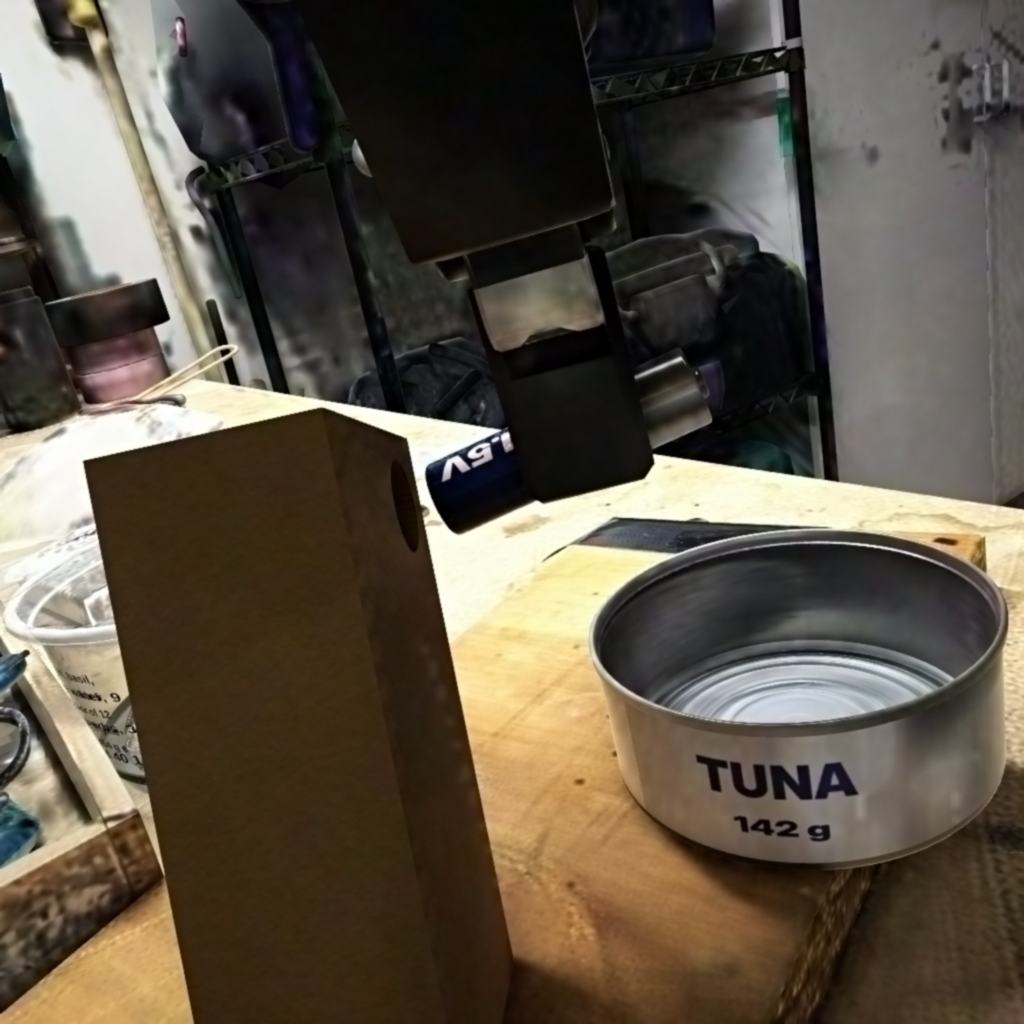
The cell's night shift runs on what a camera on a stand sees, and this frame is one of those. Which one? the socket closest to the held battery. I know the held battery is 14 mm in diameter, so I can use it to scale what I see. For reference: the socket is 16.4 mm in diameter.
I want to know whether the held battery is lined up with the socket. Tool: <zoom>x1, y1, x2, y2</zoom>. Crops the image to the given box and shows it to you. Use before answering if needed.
<zoom>340, 250, 780, 690</zoom>
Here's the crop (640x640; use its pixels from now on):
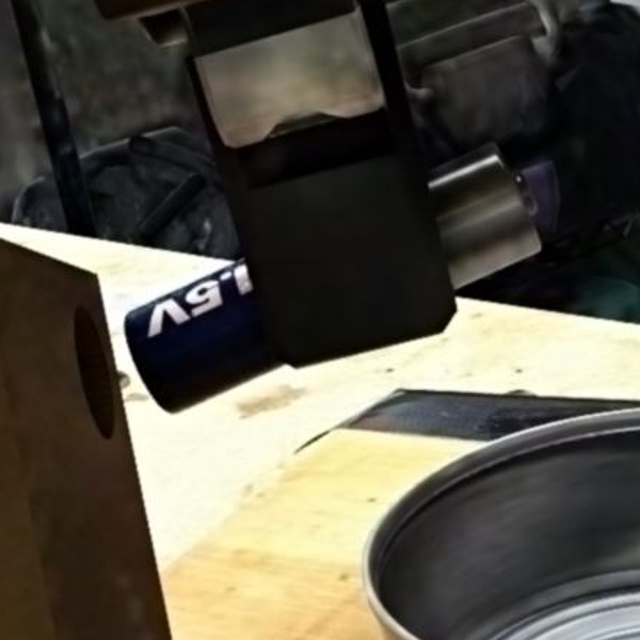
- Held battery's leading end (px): [149, 364]
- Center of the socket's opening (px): [95, 371]
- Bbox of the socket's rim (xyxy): [73, 304, 114, 439]
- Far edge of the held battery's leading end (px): [162, 360]
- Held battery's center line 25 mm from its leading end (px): [332, 281]
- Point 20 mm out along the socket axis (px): [258, 337]
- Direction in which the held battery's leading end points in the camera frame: [-0.89, 0.40, 0.20]
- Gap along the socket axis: 5.3 mm
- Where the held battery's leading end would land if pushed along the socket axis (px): [107, 373]
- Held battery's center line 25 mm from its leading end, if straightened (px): [347, 323]

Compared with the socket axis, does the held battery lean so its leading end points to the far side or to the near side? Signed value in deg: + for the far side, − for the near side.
+6

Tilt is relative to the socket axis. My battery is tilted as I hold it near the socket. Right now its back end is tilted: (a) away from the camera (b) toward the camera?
b

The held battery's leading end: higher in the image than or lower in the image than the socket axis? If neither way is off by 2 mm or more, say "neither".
neither

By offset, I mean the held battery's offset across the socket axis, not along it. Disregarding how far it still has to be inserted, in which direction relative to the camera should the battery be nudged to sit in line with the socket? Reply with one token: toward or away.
toward

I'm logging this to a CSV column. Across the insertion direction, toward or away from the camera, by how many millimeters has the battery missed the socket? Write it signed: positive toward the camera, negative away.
-7.3

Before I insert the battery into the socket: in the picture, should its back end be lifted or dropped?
Dropped

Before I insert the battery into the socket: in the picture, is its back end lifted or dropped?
Lifted
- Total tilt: 14°
